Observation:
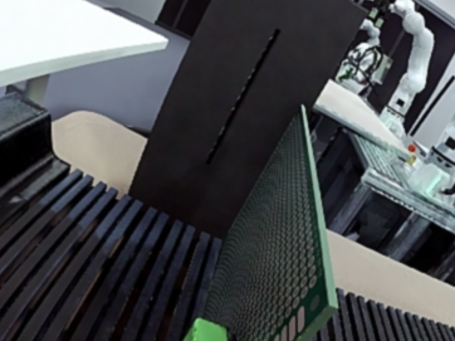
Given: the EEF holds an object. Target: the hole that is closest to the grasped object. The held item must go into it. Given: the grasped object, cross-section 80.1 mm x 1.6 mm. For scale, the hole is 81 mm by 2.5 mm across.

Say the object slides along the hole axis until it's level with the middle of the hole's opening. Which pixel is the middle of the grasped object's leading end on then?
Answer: (263, 159)
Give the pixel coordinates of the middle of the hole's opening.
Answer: (240, 99)
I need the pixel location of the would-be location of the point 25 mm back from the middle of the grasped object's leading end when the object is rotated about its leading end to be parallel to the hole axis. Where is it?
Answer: (257, 202)
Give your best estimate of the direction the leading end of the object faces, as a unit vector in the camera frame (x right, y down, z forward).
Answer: [0.02, -0.37, 0.93]
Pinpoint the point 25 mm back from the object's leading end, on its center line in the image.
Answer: (256, 202)
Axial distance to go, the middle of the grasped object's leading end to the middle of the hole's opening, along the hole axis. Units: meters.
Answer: Hard to tell when looking along the axis: roughly 0.0120 to 0.0310 m. A side view would help.
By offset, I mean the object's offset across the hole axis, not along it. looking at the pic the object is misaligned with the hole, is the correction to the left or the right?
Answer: to the left
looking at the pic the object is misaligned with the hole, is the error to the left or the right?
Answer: to the right
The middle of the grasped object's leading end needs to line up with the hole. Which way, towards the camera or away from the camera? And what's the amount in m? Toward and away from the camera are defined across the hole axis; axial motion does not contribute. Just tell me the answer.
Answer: 0.0275 m towards
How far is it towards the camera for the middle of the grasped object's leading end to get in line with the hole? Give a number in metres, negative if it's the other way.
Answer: 0.0275
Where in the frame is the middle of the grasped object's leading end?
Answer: (260, 177)
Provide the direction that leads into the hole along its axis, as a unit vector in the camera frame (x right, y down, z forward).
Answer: [0.01, -0.38, 0.93]
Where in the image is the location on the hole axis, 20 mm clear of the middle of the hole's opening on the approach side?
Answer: (234, 109)
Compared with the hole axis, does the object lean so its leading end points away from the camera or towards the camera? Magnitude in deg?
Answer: 1° away
